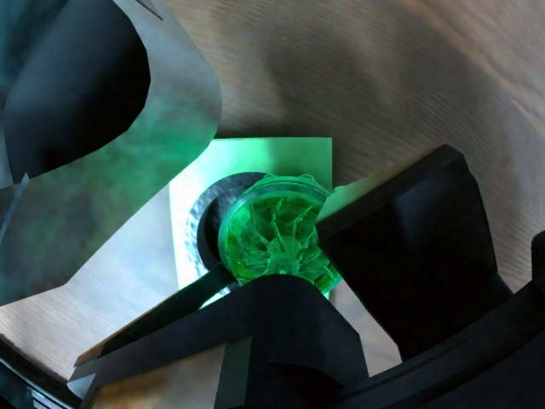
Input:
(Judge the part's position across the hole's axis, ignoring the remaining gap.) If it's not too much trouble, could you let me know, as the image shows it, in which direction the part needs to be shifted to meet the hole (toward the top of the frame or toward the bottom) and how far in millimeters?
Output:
Toward the bottom of the frame, 8.5 mm
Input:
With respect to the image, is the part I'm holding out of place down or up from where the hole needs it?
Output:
up
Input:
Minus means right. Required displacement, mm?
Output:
15.9 mm
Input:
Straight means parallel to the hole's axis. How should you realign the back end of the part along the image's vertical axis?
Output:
Tilt it up
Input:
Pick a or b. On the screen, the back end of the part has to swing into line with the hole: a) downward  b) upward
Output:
b
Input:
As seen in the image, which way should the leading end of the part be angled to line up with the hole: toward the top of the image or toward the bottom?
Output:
bottom
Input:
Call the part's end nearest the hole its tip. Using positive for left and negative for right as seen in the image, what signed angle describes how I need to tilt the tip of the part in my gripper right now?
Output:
10°
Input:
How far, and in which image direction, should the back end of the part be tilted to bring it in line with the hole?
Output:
10° to the right
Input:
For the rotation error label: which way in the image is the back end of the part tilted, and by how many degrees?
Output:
Left, 10°
